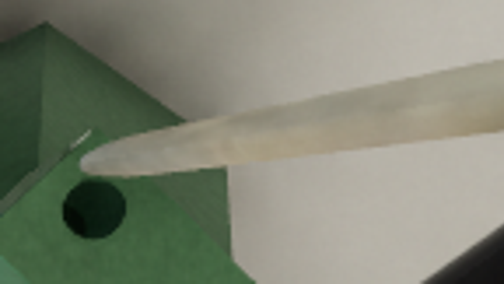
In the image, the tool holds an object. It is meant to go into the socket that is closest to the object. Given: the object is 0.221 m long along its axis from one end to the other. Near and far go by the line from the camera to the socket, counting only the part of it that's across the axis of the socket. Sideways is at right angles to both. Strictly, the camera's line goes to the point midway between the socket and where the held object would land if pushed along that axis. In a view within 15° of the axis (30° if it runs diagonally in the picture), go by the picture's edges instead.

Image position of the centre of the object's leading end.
(88, 163)

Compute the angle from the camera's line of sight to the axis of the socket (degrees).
15.7

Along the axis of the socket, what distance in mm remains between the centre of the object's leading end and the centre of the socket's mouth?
0.2 mm

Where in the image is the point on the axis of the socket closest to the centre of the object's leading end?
(94, 208)

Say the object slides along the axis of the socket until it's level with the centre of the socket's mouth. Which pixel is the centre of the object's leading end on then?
(88, 163)

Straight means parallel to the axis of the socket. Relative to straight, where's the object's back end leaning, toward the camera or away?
It's leaning toward the camera.

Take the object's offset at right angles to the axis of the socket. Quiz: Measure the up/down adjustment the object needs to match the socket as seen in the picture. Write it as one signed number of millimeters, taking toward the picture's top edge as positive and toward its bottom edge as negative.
-4.9 mm

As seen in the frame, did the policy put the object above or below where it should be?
Above

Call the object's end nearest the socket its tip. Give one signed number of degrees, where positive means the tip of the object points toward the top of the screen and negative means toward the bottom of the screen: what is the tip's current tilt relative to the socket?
5.9

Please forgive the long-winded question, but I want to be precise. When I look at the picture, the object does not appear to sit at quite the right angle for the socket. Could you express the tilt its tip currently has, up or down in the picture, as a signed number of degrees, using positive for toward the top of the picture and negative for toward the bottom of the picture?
+5.9°

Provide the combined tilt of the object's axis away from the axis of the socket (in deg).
6.8
